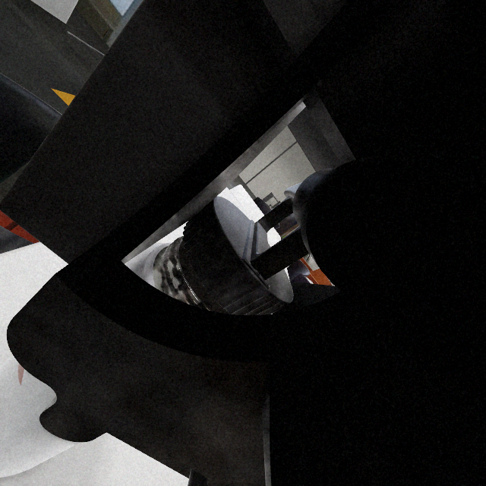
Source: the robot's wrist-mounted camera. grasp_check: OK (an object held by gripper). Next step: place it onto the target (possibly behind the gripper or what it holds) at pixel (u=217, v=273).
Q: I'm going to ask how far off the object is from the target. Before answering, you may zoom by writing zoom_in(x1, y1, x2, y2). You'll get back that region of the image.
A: zoom_in(140, 190, 340, 390)
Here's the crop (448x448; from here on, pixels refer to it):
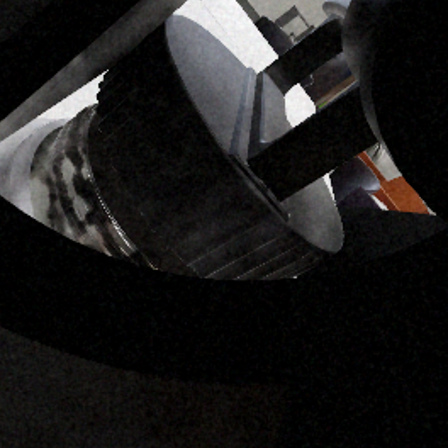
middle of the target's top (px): (172, 186)
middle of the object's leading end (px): (197, 170)
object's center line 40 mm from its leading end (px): (323, 79)
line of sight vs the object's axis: 66.4°
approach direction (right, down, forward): [-0.77, 0.57, 0.29]
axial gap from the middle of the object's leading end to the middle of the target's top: 7 mm
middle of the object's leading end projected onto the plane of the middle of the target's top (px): (177, 184)
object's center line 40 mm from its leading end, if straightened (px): (324, 80)
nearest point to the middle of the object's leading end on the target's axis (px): (192, 172)
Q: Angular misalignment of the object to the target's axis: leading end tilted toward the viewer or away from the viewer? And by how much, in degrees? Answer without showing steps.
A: toward, 0.9°
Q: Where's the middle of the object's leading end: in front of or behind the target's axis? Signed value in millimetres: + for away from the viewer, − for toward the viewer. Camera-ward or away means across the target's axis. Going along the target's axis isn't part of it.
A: 3
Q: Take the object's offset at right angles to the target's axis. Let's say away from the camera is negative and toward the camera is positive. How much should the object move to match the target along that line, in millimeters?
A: +3 mm
